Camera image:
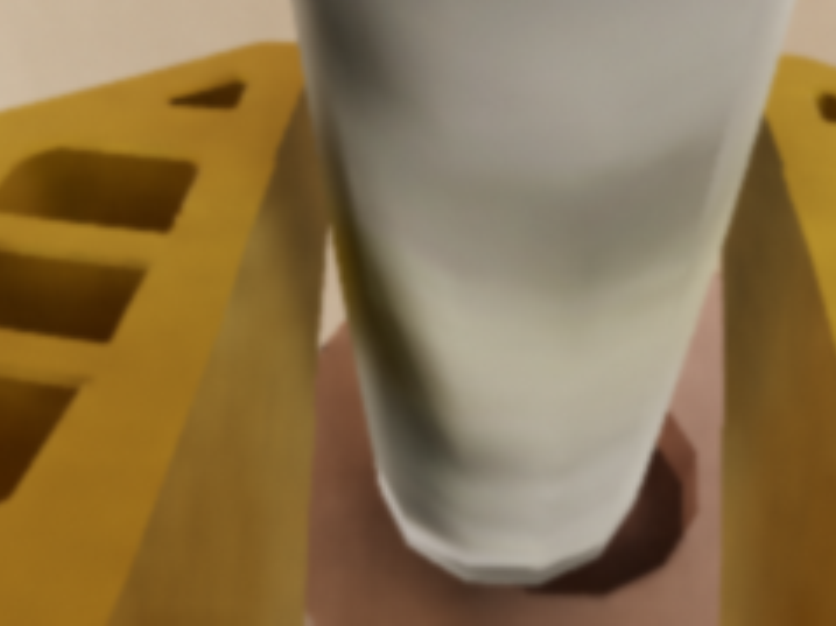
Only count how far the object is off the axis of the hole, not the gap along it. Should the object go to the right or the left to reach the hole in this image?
The right
